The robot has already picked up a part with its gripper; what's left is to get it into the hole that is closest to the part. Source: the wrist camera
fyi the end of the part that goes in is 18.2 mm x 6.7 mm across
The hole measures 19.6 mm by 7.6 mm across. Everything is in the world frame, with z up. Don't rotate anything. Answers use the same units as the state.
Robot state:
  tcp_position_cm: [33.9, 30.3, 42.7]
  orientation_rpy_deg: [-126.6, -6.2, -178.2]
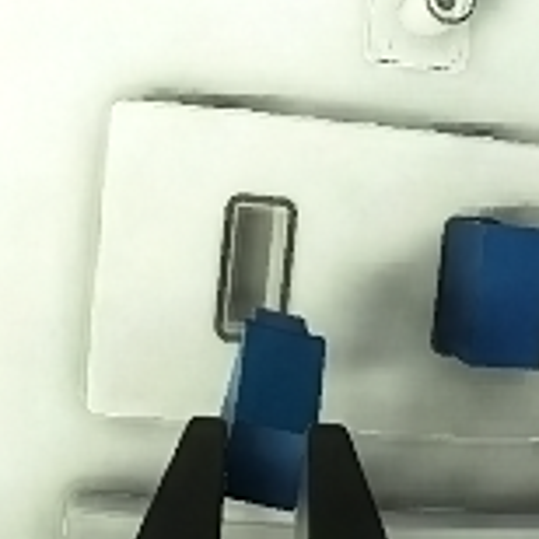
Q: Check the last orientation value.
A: [-126.6, -6.2, -178.2]
